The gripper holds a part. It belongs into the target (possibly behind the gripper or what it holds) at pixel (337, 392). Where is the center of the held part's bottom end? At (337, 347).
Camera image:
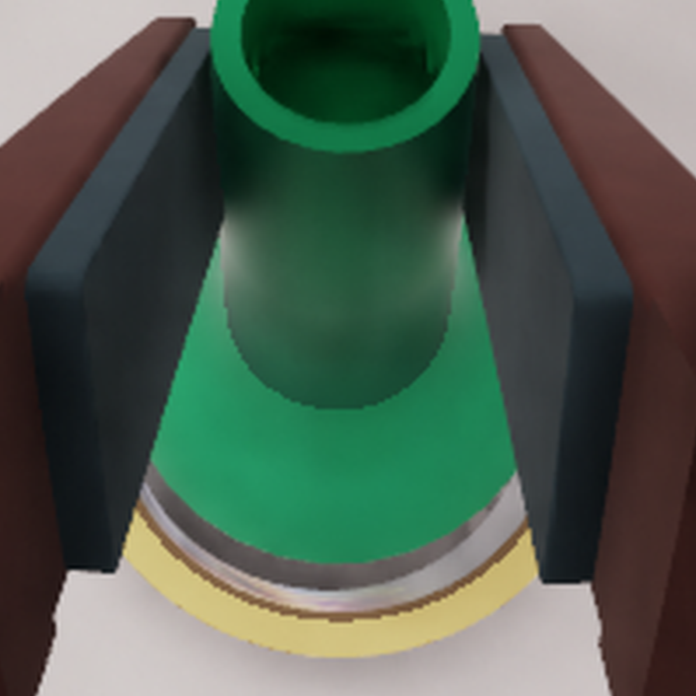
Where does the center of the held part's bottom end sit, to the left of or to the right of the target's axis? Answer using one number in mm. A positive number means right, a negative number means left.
0
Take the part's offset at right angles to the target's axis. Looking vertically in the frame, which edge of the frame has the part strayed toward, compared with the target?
The top edge
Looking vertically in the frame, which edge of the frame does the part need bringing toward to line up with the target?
The bottom edge
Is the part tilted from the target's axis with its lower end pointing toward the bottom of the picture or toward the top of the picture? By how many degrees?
10° down
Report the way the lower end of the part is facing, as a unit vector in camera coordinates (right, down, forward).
[-0.07, 0.41, 0.91]
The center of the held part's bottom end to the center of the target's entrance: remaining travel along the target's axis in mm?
Hard to tell from nearly end-on: roughly 10 to 31 mm. A side view would settle it.
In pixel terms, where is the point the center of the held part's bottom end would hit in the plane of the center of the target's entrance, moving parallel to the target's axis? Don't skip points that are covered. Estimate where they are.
(336, 355)
